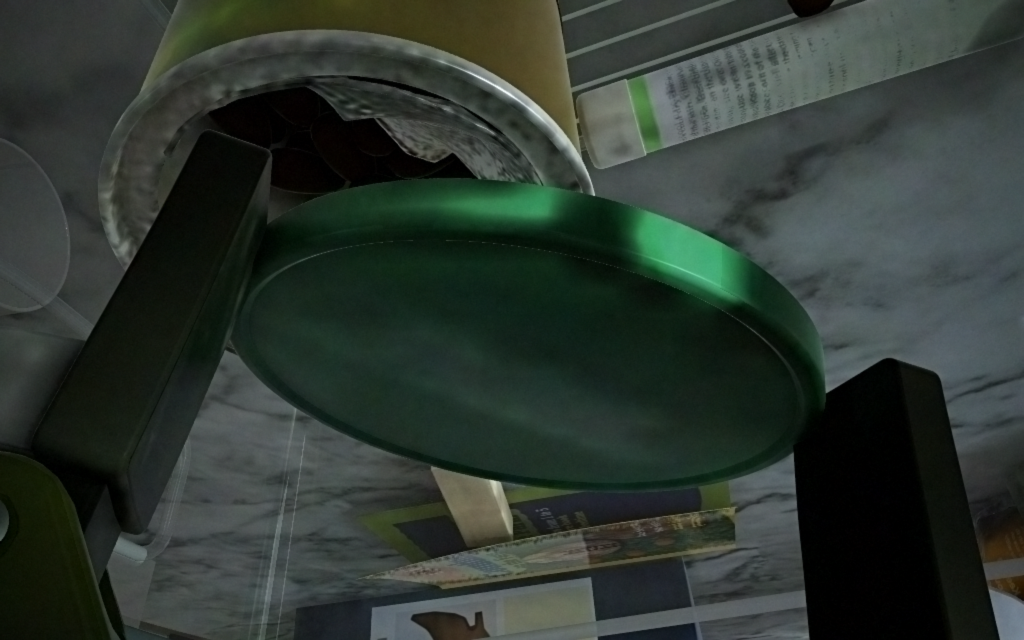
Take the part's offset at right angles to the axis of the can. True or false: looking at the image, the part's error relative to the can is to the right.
True

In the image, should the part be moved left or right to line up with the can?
Left

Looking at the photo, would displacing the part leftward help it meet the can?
Yes

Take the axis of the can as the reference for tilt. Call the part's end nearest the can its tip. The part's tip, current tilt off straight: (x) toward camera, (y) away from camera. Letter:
x

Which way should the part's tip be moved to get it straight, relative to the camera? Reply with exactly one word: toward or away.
away

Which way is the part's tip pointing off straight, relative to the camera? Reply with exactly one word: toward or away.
toward

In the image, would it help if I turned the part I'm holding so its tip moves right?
No

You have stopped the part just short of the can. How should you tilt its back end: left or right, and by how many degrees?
Right, 11°

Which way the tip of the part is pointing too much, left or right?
It points too much to the right.

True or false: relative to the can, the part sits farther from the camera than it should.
False
